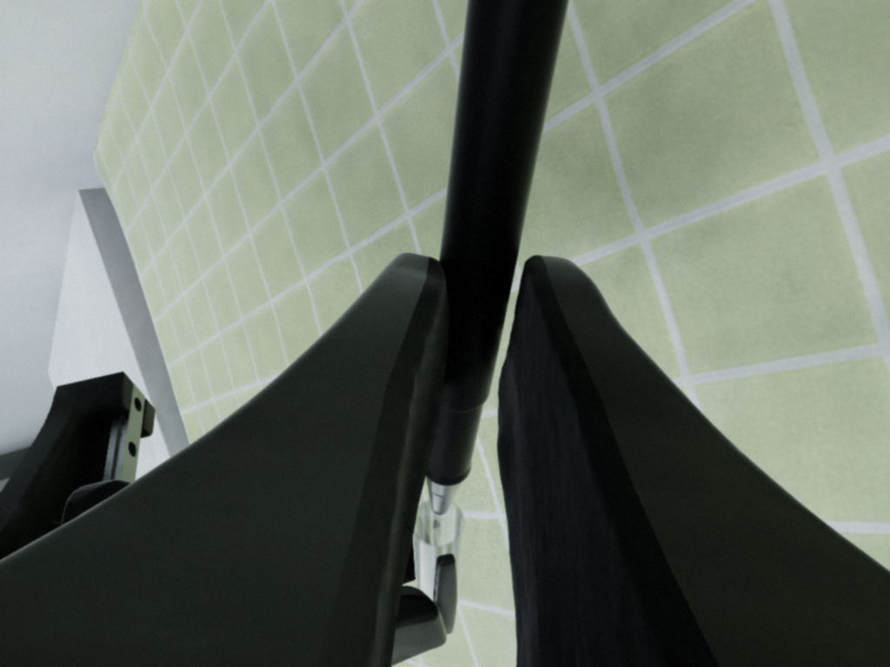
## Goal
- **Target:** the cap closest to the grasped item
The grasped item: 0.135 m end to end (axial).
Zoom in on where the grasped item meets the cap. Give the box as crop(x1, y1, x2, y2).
crop(330, 390, 520, 580)
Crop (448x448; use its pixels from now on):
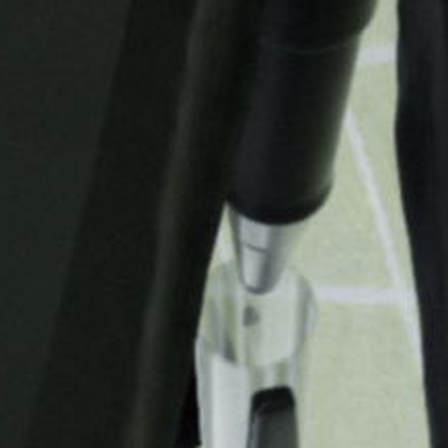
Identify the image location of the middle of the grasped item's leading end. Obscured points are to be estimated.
[258, 278]
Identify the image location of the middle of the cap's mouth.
[255, 310]
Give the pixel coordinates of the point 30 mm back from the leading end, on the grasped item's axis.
[293, 56]
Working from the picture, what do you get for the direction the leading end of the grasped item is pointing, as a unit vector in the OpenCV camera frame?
[-0.08, 0.67, 0.73]
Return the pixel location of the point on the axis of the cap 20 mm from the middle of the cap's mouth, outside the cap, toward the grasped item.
[256, 182]
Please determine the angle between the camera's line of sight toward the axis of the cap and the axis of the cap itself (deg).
25.3°
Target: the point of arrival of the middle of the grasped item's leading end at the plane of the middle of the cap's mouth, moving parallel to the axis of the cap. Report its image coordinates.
[258, 286]
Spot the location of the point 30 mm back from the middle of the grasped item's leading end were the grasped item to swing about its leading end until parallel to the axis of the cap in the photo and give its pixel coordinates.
[260, 64]
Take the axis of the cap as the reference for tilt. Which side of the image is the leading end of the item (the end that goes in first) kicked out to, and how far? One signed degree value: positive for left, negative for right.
4.0°
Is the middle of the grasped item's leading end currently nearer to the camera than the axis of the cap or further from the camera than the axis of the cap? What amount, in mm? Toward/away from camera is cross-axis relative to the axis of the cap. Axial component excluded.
Further, 2.1 mm
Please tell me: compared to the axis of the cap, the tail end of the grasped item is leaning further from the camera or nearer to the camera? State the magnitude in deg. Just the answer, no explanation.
Further, 1.5°
